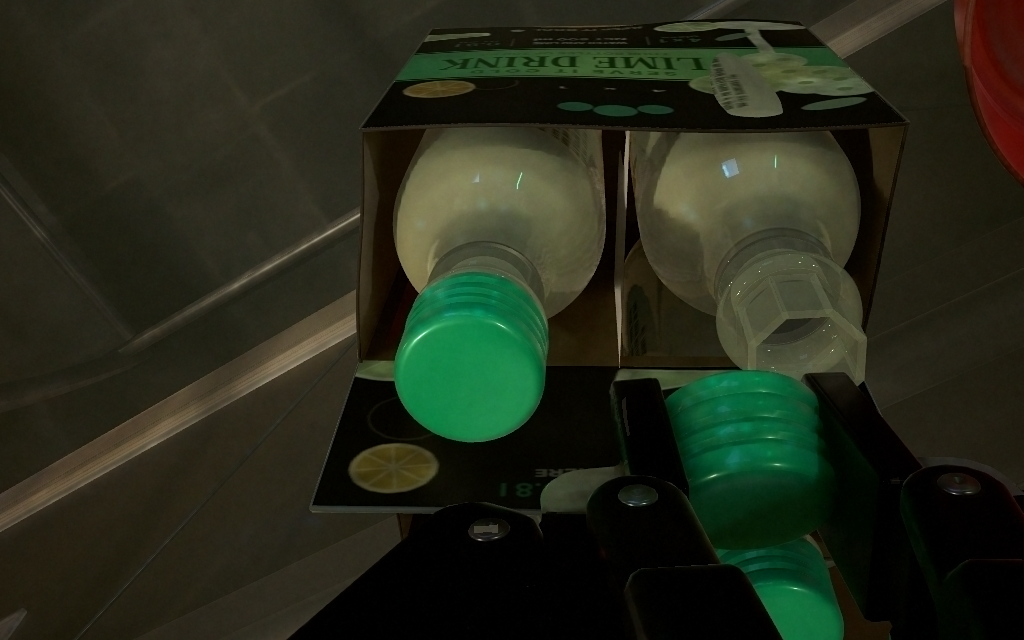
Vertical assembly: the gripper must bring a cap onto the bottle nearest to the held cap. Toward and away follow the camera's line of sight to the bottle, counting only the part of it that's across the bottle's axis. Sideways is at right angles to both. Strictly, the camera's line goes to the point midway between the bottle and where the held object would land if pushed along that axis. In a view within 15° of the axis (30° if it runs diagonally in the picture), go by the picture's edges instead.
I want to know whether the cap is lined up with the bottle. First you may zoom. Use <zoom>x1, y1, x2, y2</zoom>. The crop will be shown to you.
<zoom>560, 150, 980, 570</zoom>
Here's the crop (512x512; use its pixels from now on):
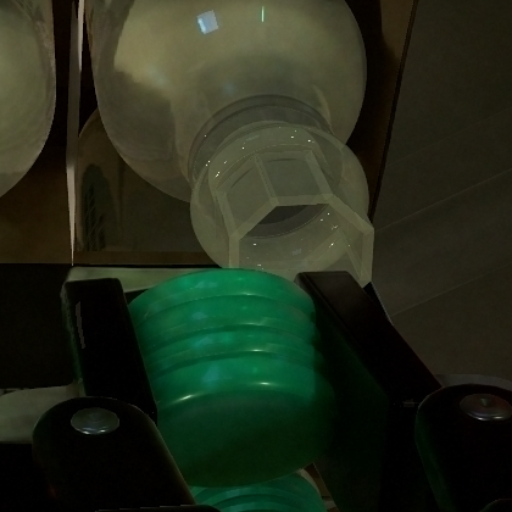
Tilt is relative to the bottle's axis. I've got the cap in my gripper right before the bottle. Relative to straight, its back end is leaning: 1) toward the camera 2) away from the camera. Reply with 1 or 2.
2
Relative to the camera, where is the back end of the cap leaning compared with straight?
Away from the camera
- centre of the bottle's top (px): x=300, y=259
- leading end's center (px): x=213, y=322
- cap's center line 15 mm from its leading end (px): x=230, y=427
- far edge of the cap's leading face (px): x=236, y=370
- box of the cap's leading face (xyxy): [113, 263, 316, 374]
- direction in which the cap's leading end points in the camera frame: [0.00, -0.78, 0.62]
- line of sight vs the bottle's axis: 31°
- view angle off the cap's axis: 58°
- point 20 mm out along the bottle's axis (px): x=332, y=338
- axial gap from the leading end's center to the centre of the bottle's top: 11 mm
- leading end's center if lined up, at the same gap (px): x=317, y=302
